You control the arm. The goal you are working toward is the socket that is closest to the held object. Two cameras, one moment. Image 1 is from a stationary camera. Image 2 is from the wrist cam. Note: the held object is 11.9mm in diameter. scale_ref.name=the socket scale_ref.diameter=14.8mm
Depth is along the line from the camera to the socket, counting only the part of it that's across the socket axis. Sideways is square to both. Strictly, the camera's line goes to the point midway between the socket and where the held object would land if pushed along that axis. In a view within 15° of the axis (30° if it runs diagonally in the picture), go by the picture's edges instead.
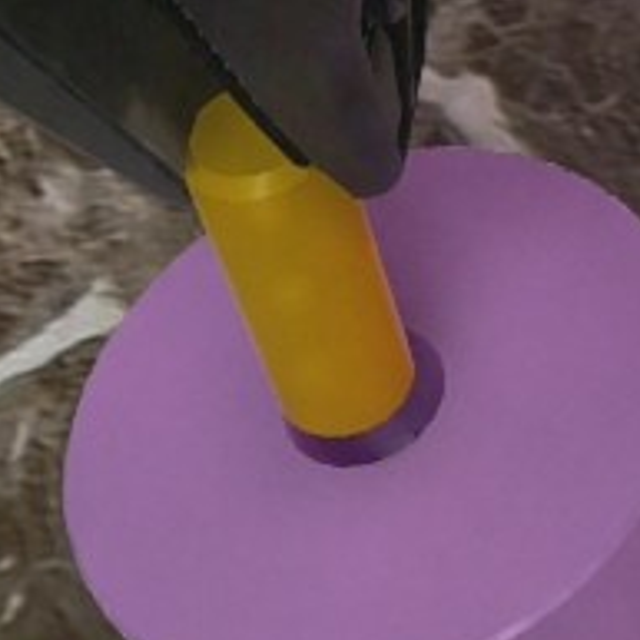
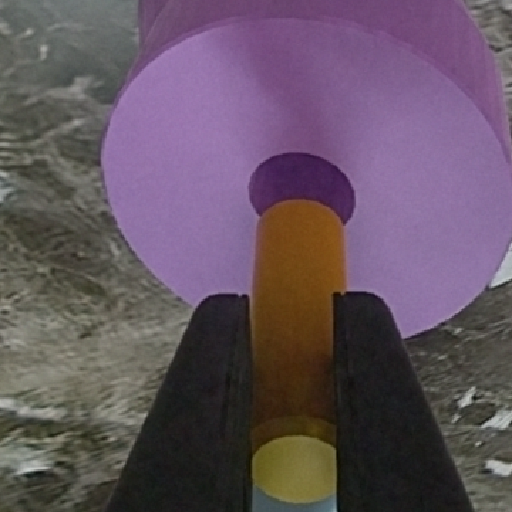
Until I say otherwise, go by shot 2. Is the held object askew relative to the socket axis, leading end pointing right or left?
Left
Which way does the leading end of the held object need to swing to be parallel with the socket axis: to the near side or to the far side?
Near side
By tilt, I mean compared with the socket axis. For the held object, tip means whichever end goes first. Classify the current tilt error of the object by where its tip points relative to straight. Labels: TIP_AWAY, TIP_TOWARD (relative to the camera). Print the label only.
TIP_AWAY
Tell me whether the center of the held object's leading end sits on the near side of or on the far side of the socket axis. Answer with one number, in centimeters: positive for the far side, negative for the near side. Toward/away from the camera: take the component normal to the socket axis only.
0.18
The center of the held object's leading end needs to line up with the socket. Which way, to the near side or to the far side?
Near side
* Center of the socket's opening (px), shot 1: (363, 395)
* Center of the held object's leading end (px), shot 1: (347, 386)
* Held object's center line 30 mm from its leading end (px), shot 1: (258, 146)
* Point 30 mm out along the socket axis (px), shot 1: (233, 170)
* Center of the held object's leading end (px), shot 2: (300, 228)
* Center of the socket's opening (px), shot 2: (301, 196)
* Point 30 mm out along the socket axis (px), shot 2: (266, 401)
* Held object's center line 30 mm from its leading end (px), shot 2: (298, 450)
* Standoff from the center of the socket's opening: 0.39 cm
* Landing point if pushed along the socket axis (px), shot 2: (303, 206)
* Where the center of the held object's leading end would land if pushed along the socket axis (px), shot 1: (363, 412)
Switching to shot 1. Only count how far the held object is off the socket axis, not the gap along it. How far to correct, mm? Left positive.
-0.8 mm
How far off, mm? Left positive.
0.8 mm
